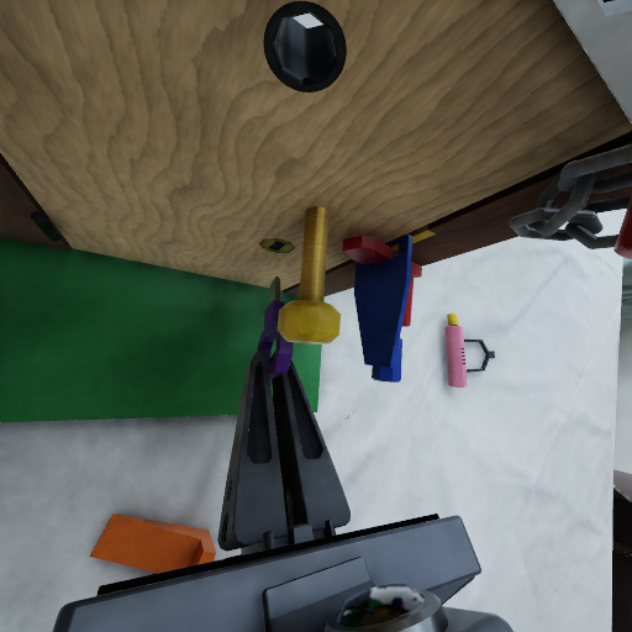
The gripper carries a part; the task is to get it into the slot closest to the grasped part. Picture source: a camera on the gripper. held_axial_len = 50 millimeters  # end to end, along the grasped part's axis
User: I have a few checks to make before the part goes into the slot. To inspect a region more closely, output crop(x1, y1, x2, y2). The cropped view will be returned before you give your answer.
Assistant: crop(200, 210, 340, 350)
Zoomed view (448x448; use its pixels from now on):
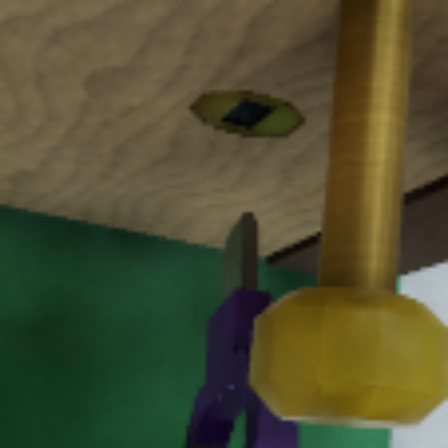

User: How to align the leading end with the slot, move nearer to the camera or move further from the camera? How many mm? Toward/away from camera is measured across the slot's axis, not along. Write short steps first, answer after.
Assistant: Leading end at (241, 220), slot at (247, 114)
Gap along the axis ≈ 21.2 mm
Pushed straight in, it lands at (254, 99)
Its miss has a component of 16.2 px nearer to the camera
Scale that way ≈ 2.27 px/mm
Offset = 16.2 / 2.27 = 7.1 mm
Final answer: Further, 7.1 mm

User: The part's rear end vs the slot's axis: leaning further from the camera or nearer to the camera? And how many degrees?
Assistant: Nearer, 13°

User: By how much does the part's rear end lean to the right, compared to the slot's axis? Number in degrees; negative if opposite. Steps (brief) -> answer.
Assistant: Leading end at (241, 220)
30 mm back along its center line: (237, 395)
If it were straight, that would be at (222, 402)
The difference has a component of 13.1 px to the right
At about 6.55 px/mm, that's 13.1 / 6.55 = 2.0 mm
Its rear end leans asin(2.0 / 30) = 4° that way, so its leading end points to the left
Final answer: 4

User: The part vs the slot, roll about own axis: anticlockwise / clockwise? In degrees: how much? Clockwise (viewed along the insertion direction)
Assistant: Unclear from this view: somewhere between 0° and 33° anticlockwise. I'd look again from closer, or from another side.
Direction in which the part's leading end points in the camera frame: [-0.03, -0.93, 0.36]
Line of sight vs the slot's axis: 68°
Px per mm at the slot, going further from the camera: 2.2
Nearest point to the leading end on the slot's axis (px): (235, 231)
